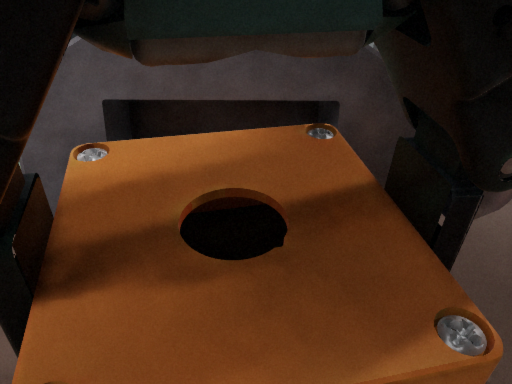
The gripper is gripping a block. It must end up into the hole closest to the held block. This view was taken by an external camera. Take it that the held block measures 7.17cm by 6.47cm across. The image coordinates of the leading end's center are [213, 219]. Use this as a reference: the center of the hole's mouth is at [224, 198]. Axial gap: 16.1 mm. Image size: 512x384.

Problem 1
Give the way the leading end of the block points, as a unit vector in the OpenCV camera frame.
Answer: [-0.22, -0.59, 0.78]
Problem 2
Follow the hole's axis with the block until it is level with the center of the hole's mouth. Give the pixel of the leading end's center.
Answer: [215, 198]
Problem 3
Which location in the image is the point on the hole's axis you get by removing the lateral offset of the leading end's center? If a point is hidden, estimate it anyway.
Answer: [223, 220]
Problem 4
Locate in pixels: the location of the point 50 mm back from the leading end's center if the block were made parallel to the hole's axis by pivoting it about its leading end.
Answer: [204, 330]
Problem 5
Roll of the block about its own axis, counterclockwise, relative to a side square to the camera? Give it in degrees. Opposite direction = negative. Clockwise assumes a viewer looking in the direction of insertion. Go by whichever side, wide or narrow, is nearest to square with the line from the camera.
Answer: -7
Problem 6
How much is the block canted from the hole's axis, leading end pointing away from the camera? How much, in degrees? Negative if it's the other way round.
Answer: -12
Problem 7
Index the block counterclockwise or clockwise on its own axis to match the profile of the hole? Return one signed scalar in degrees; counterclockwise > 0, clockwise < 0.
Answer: -1
